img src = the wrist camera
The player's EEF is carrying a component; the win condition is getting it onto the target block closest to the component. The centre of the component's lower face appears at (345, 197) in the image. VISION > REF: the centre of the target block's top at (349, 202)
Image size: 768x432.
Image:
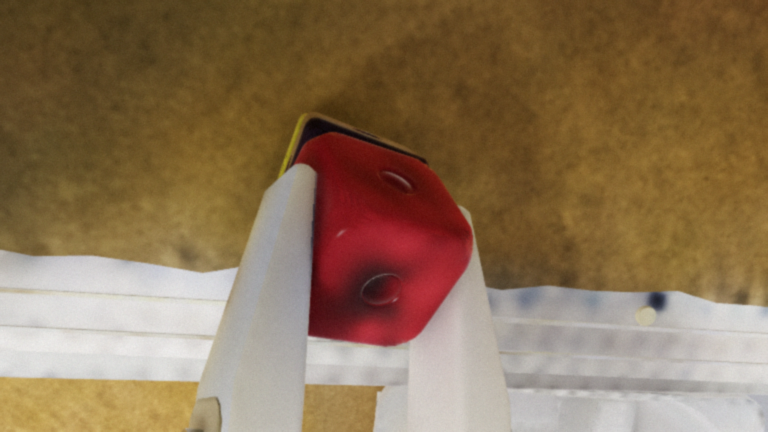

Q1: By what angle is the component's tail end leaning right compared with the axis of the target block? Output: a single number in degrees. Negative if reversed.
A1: +9
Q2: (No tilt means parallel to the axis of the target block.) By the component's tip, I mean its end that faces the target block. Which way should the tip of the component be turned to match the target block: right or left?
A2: Right
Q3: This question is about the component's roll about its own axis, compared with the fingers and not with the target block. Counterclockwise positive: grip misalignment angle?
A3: -2°
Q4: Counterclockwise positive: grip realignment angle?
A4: +2°
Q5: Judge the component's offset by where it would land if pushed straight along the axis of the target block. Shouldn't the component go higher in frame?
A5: No
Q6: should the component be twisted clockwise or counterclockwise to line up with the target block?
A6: counterclockwise
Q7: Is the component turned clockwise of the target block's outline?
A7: Yes.
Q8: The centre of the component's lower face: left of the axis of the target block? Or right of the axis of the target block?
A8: left
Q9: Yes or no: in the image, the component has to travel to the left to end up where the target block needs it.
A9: No
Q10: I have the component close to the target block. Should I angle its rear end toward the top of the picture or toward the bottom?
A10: Top
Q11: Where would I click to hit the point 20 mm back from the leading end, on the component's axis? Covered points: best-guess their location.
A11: (366, 250)
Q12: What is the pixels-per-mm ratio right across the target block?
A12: 3.8
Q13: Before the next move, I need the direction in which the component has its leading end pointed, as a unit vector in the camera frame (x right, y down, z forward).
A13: [-0.28, -0.59, 0.75]
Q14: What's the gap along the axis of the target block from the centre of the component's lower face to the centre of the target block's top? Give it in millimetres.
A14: Hard to tell when looking along the axis: about 8 to 24 mm. A look from the side would settle it.
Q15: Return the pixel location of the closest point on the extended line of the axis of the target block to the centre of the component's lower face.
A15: (353, 211)
